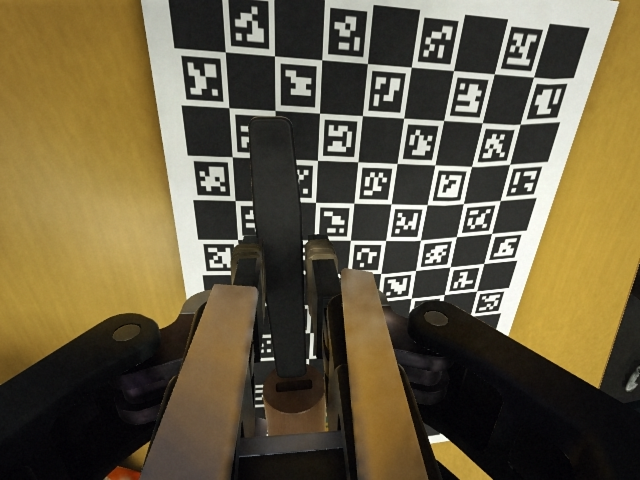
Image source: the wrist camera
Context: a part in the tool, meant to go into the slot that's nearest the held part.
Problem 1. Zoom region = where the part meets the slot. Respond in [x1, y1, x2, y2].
[220, 260, 370, 410]
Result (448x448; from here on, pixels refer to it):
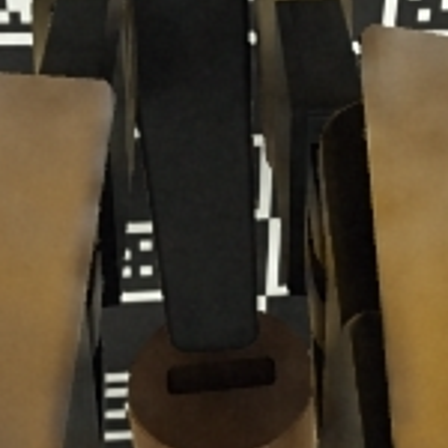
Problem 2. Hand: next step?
Shift the part 3 mm towards the camera. Then guide it straight in.
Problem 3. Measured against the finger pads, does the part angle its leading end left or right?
right
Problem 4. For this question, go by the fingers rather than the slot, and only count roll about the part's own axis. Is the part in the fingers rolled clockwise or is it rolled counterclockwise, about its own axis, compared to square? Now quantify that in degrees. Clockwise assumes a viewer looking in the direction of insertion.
counterclockwise, 0.3 degrees
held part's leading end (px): (216, 344)
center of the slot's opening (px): (221, 375)
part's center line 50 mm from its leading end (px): (191, 46)
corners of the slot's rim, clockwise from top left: (166, 366), (274, 355), (277, 384), (166, 396)
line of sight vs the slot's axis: 40.4 degrees
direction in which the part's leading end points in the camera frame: [0.02, 0.89, 0.46]
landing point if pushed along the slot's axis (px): (217, 360)
